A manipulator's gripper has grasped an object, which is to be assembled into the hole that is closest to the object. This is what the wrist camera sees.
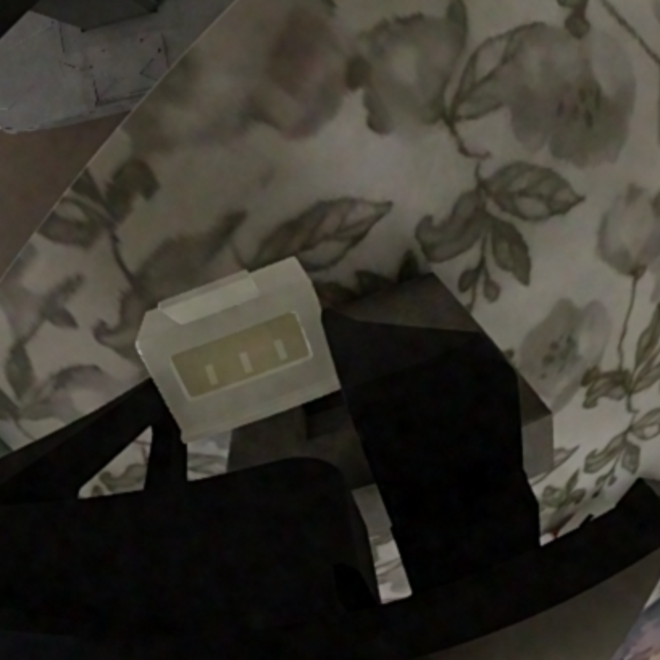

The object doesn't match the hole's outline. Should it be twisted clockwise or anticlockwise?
clockwise
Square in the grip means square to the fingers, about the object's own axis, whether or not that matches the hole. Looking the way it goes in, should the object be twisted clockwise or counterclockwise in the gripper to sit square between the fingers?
It should be twisted clockwise in the gripper.
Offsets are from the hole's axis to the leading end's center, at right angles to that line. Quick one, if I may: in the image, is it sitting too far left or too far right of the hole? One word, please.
left
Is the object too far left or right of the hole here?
left
